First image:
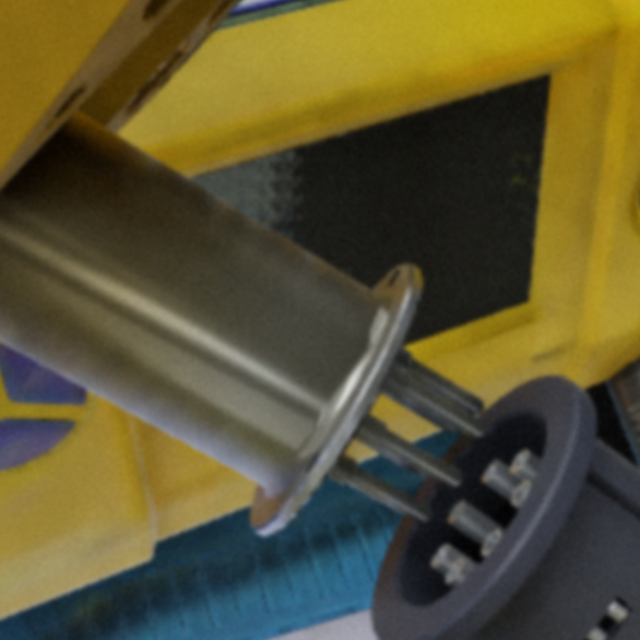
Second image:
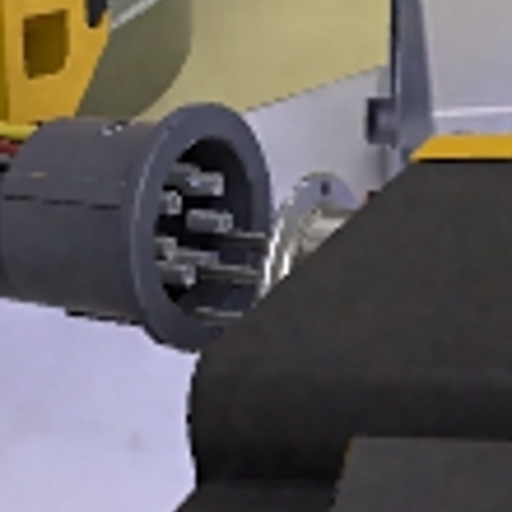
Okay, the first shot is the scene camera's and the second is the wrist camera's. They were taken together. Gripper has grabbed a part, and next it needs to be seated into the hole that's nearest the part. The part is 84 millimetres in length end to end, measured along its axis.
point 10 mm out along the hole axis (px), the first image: [383, 446]
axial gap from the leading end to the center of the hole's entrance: 1.5 mm
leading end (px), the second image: [218, 283]
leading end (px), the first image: [451, 465]
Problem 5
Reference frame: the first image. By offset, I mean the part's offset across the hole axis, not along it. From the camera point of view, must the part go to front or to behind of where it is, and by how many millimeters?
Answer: To front, 6.4 mm
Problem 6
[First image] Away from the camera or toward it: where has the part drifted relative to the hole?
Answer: Away from it
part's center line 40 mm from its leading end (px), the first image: [73, 246]
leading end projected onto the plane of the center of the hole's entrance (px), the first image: [463, 473]
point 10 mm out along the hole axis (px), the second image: [275, 233]
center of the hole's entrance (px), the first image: [468, 505]
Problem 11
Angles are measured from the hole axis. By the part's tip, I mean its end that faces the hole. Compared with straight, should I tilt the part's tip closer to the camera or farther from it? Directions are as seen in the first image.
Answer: Farther from the camera.
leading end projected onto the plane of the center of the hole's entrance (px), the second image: [209, 282]
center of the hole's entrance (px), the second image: [208, 225]
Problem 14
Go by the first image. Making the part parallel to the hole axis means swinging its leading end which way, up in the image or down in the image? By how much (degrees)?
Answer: down, 5°
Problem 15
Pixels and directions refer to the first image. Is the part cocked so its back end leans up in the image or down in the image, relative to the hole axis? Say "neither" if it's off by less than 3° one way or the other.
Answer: down
